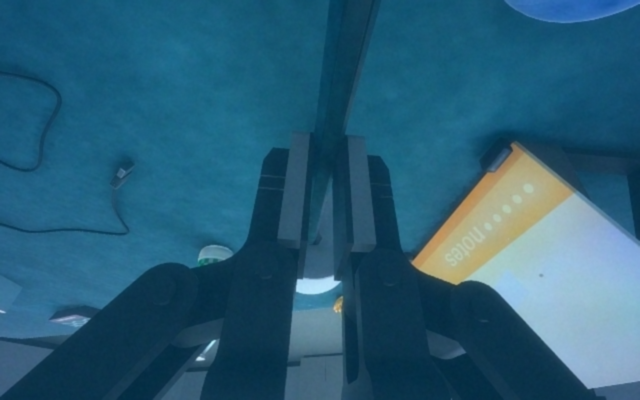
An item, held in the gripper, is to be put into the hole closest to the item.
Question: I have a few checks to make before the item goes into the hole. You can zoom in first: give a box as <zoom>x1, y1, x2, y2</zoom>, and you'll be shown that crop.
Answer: <zoom>260, 180, 360, 280</zoom>
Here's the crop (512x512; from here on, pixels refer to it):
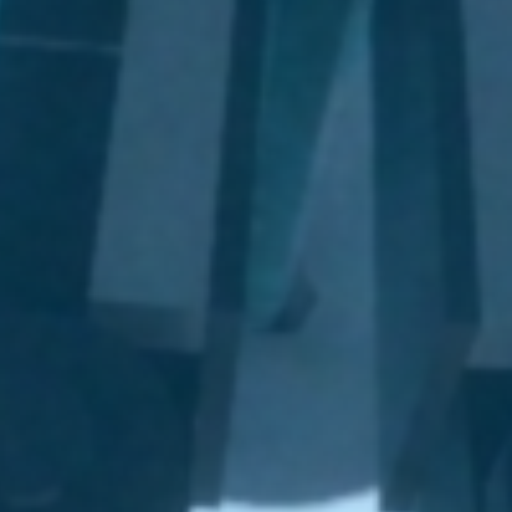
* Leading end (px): (250, 297)
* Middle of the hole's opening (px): (272, 295)
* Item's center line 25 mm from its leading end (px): (263, 231)
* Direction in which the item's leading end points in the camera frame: [-0.08, 0.37, 0.92]
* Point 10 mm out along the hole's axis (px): (279, 252)
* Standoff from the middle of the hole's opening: 2.2 mm
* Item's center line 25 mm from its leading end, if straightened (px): (266, 181)
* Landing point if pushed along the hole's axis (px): (249, 306)
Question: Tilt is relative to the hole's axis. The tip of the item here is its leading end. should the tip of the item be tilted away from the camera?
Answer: no
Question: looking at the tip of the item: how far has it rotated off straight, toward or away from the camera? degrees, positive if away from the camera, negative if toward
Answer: +13°
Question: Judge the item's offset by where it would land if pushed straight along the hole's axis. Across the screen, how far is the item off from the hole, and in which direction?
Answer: 2.5 mm to the left
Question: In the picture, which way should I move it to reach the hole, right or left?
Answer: right
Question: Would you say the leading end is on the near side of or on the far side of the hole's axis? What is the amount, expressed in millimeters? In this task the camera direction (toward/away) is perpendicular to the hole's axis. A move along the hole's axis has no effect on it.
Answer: 1.8 mm to the near side
